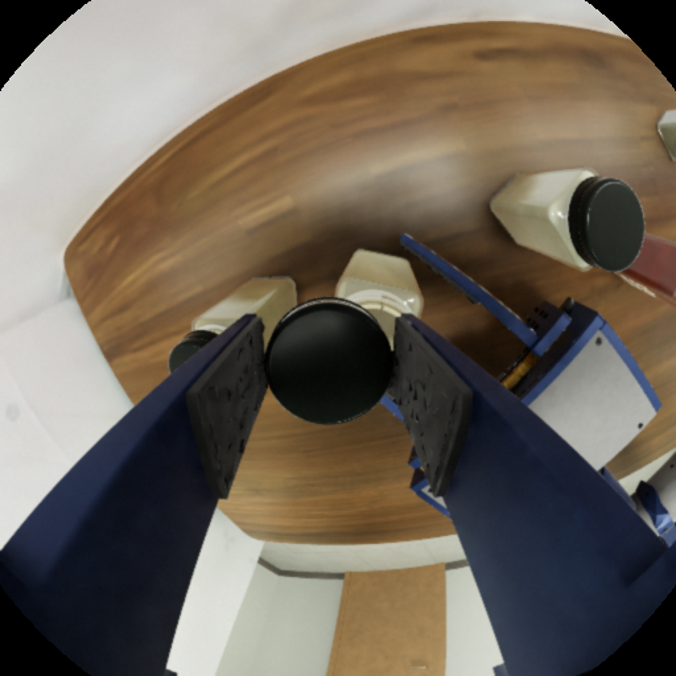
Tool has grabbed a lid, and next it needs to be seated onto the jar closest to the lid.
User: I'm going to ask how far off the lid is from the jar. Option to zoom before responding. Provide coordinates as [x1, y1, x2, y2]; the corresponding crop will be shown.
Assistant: [180, 250, 440, 510]
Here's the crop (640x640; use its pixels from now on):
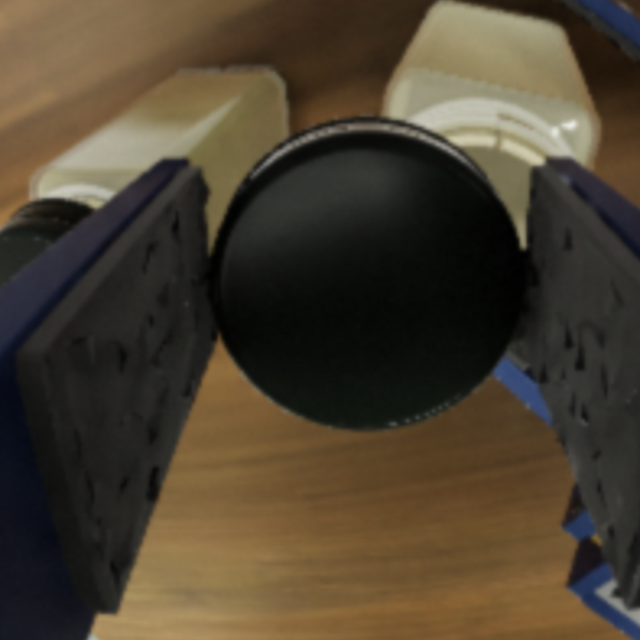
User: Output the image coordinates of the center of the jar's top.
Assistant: (472, 237)
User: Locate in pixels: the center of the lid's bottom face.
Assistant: (366, 264)
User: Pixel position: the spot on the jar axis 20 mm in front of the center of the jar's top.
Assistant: (465, 306)
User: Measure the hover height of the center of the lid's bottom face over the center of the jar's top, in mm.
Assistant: 17
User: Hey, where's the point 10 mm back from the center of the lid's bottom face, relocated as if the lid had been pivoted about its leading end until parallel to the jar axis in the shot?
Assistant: (352, 304)
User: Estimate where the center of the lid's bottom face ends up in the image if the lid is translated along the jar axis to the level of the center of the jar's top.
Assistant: (385, 210)
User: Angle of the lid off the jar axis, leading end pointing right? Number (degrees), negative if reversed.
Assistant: -9
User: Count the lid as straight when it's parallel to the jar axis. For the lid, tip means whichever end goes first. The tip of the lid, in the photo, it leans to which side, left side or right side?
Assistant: left
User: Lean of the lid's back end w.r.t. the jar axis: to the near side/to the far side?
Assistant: Near side
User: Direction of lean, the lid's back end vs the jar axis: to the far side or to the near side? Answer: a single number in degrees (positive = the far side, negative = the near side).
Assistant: -15
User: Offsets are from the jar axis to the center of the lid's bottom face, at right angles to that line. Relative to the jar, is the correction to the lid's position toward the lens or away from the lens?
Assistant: Away from the lens
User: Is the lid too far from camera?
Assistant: No
